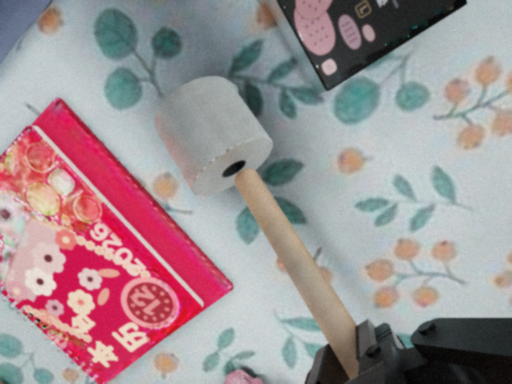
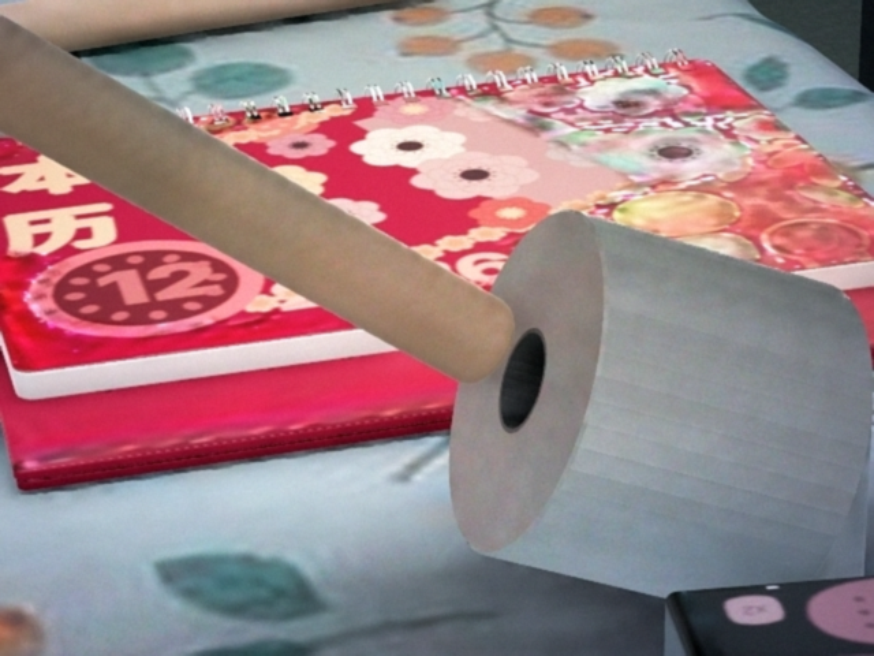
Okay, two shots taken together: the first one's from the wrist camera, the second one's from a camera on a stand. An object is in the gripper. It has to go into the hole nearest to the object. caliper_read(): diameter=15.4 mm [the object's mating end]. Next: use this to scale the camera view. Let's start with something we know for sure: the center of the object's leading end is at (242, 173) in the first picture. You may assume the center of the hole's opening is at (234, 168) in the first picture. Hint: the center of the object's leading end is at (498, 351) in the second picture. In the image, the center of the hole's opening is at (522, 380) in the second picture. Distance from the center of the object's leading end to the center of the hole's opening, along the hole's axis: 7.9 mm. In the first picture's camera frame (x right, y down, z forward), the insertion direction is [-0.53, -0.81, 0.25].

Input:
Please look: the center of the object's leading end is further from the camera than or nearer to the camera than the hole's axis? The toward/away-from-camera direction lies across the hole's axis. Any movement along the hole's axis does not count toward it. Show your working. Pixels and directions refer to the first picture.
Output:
The first picture: leading end at (242, 173), hole at (234, 168)
The second picture: leading end at (498, 351), hole at (522, 380)
Let g be the gap along the axis, d the offset away from the first picture's camera, and s the offset to the right in the first picture
s ≈ 3.1 mm
In the first picture it looks 5.2 mm out along the axis: 0.94 g + 0.34 d = 5.2
In the second picture it looks -3.7 mm across the axis (down is positive): 0.83 d + 0.55 s = -3.7
Solving: g = 7.9 mm, d = -6.5 mm
Answer: Nearer
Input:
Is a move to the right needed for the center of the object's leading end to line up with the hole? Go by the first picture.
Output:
No
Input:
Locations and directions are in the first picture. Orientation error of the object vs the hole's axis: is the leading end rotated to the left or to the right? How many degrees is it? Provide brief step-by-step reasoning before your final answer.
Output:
Leading end at (242, 173)
50 mm back along its center line: (284, 239)
If it were straight, that would be at (288, 241)
The difference has a component of 2.1 px to the left
At about 1.78 px/mm, that's 2.1 / 1.78 = 1.2 mm
Its back end leans asin(1.2 / 50) = 1° that way, so its leading end points to the right
Answer: Right, 1 degree
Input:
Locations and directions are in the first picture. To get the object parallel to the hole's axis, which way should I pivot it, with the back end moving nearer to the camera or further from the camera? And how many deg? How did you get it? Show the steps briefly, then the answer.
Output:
If it were straight, the object would be seen about 71° from end-on
It's seen about 57° from end-on
Its back end leans 71 - 57 = 14° nearer to the camera, so its leading end points further from the camera
Answer: Further, 14 degrees
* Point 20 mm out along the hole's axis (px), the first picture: (250, 194)
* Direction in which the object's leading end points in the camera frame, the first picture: [-0.47, -0.74, 0.48]
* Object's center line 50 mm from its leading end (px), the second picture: (252, 214)
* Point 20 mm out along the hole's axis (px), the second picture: (414, 352)
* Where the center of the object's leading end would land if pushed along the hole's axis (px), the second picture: (541, 362)
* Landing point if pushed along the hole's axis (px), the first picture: (236, 163)
